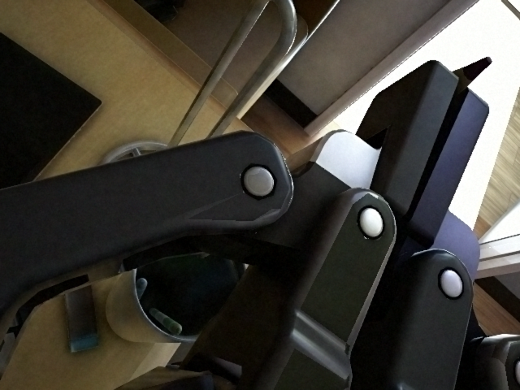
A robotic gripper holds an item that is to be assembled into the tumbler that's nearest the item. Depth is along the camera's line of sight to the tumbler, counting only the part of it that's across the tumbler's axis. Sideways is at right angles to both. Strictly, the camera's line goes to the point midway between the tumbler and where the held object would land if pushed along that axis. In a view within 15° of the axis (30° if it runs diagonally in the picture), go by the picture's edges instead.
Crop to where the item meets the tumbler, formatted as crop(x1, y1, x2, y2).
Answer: crop(100, 150, 340, 390)
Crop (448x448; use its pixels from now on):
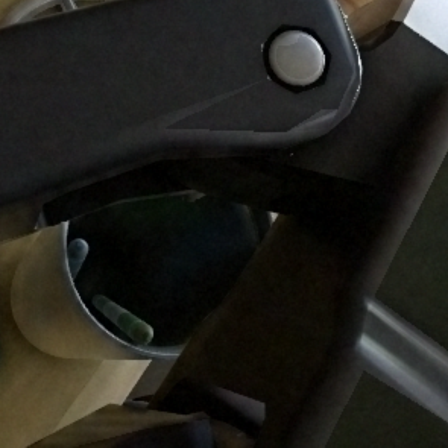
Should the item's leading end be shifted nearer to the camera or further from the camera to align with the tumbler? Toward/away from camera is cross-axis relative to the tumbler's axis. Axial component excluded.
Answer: Further
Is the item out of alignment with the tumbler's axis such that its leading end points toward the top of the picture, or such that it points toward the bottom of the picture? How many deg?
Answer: Can't tell exactly from this view: somewhere between 25° up and 32° down. I'd look again from closer, or from another side.
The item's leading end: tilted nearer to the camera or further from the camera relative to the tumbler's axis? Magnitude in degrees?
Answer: Hard to tell from this view: somewhere between 24° nearer and 33° further. I'd look again from closer, or from another side.
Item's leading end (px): (188, 192)
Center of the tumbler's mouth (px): (175, 240)
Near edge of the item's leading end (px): (179, 197)
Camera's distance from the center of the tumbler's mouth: 28.8 cm
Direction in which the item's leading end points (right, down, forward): [-0.42, 0.32, 0.85]
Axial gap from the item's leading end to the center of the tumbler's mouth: 45.0 mm
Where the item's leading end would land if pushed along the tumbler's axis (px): (149, 218)
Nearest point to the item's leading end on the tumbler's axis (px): (218, 218)
